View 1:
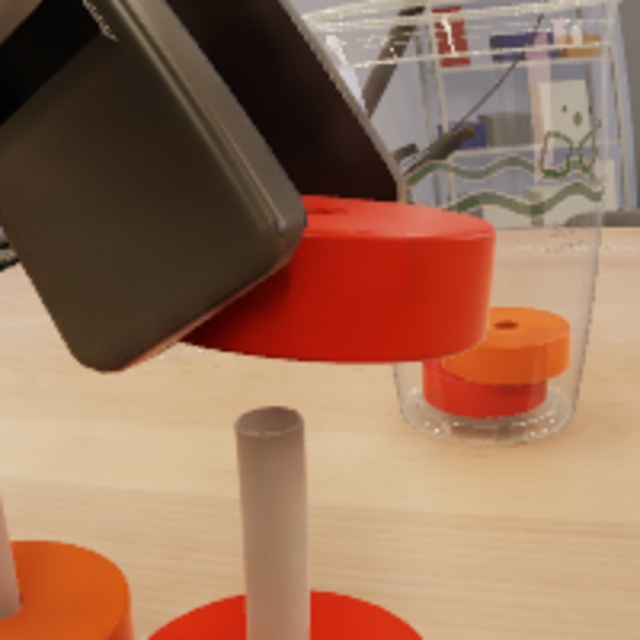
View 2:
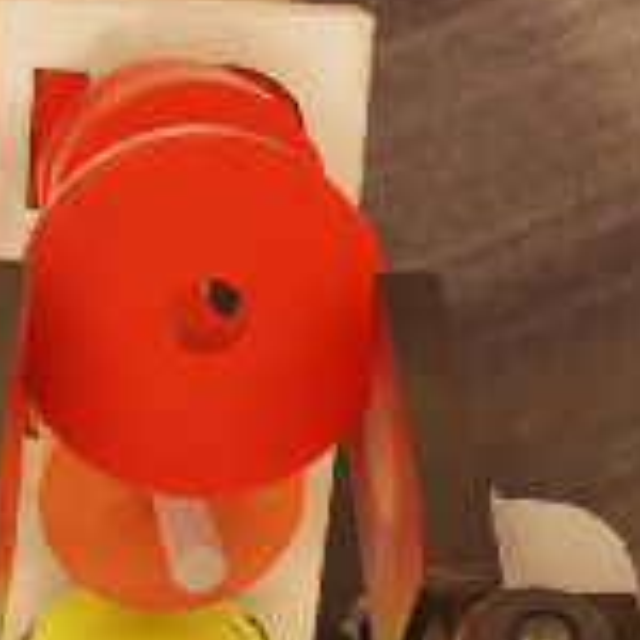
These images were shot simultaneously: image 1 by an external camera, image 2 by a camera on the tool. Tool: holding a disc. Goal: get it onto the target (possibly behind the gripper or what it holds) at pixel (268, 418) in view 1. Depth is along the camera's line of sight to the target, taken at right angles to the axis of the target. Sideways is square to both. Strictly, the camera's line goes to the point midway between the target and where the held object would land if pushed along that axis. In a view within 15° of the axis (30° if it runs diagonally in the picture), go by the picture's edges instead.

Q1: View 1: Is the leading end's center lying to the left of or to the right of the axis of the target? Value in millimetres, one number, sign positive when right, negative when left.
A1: 4.0

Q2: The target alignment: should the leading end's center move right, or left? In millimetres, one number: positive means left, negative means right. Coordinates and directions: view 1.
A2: 4.0

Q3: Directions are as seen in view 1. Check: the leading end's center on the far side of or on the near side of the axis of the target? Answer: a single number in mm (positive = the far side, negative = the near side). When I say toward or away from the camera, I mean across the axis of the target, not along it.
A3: 4.9

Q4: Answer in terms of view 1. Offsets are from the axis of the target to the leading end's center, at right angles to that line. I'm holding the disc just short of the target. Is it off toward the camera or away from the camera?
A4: It's off away from the camera.

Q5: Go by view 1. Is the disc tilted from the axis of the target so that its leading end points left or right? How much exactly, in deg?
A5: left, 9°
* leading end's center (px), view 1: [301, 314]
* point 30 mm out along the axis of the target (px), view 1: [229, 95]
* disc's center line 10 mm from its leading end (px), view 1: [305, 211]
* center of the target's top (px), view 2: [240, 293]
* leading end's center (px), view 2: [197, 301]
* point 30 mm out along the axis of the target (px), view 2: [298, 397]
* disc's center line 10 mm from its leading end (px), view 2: [202, 322]
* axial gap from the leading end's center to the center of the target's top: 8.4 mm
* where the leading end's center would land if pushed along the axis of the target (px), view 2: [186, 276]
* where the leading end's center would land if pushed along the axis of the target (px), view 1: [307, 396]

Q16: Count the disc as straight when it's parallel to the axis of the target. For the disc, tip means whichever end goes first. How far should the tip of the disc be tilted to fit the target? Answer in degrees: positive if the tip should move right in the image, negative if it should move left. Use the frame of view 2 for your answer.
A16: -2°

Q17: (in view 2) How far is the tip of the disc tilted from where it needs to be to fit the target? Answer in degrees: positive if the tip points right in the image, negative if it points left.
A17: +2°
